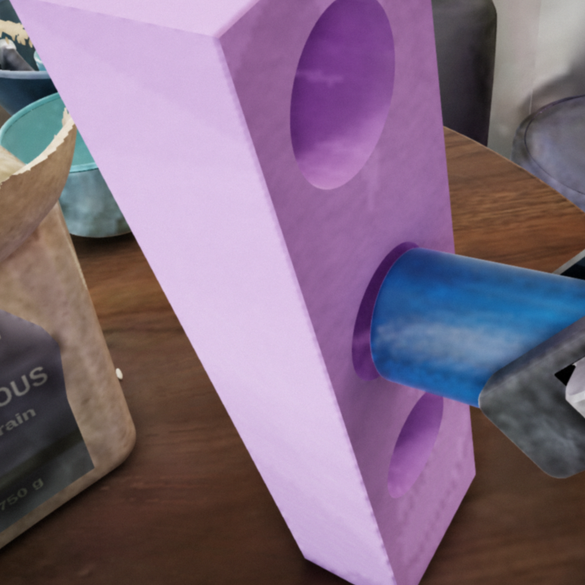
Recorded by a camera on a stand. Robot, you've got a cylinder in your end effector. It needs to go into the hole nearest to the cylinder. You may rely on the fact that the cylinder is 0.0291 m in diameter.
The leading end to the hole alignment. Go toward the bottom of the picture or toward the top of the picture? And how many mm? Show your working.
Leading end at [403, 313], hole at [390, 311]
Gap along the axis ≈ 3.0 mm
Pushed straight in, it lands at [391, 309]
Its miss has a component of 2.8 px toward the top of the picture
Scale that way ≈ 4.66 px/mm
Offset = 2.8 / 4.66 = 0.6 mm
Answer: 0.6 mm down

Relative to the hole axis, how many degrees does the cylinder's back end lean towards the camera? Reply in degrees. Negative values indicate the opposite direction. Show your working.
If it were straight, the cylinder would be seen about 68° from end-on
It's seen about 64° from end-on
Its back end leans 68 - 64 = 4° nearer to the camera, so its leading end points further from the camera
Answer: 4

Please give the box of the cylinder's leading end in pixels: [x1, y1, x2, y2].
[367, 246, 435, 379]

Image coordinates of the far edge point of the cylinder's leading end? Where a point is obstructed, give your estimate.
[430, 322]

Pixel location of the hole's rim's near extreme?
[361, 301]

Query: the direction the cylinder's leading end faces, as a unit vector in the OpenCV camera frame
[-0.84, -0.21, 0.50]
